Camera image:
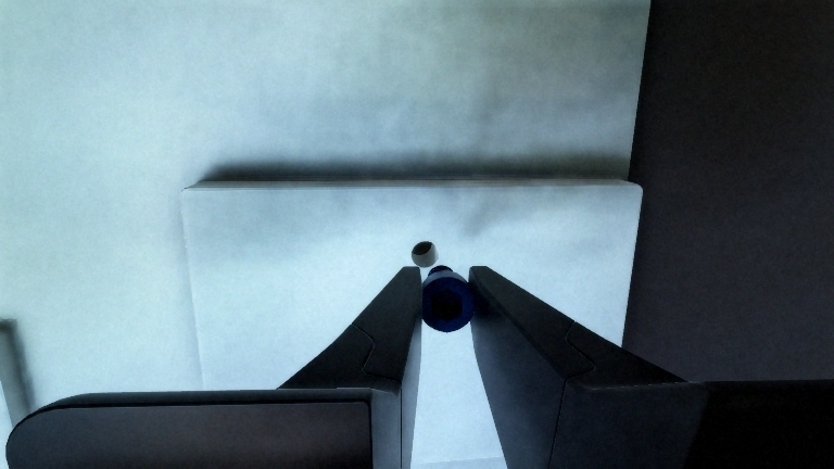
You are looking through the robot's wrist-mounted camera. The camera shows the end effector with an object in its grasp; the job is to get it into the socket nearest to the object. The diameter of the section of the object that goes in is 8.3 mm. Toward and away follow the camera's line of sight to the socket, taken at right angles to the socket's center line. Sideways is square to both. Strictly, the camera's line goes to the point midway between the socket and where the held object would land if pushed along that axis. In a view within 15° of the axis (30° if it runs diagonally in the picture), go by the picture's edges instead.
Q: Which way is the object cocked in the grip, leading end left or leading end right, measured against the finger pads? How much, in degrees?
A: Right, 3°
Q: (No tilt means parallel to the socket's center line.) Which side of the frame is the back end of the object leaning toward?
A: Left
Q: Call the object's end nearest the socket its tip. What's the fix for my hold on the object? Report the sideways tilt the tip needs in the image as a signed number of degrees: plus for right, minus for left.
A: -3°
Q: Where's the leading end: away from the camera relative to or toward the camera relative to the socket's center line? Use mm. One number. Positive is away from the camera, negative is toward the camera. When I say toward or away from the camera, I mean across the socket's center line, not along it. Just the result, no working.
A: 1.7
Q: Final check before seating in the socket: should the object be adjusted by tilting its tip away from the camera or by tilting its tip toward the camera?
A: It should be adjusted by tilting its tip 11° toward the camera.
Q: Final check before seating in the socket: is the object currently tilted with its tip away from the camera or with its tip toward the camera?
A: It is tilted with its tip 11° away from the camera.
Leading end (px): x=441, y=279
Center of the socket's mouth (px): x=425, y=254
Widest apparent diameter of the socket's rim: 27 px
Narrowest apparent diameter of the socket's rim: 25 px
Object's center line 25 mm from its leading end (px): x=446, y=301
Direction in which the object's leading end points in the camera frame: [0.01, -0.11, 0.99]
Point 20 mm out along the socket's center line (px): x=435, y=274
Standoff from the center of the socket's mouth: 20.7 mm
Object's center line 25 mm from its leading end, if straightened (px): x=460, y=316
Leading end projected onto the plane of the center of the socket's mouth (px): x=430, y=257
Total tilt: 11°
